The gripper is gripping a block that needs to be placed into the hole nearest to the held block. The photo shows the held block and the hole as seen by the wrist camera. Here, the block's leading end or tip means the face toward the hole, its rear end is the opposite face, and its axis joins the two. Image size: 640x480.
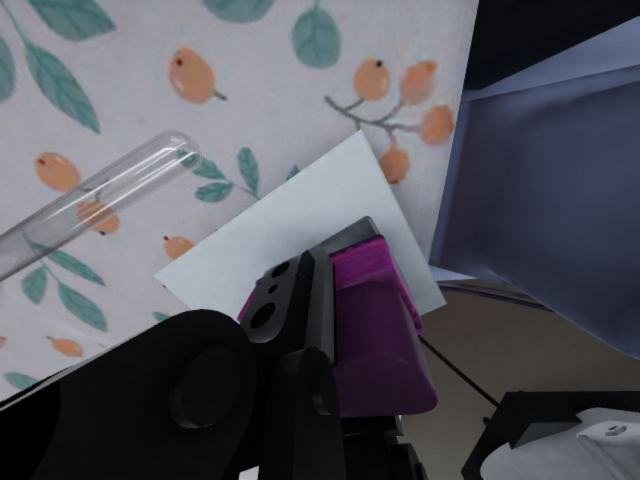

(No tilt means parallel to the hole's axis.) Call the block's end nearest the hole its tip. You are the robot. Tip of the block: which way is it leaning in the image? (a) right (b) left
a

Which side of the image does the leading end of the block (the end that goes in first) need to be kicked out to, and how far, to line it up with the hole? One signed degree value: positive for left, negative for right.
8.1°

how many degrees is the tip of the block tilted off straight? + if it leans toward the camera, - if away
+9.0°

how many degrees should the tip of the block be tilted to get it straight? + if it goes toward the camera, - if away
-9.0°

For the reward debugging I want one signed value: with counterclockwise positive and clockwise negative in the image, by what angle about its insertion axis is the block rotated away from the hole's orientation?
-2.5°
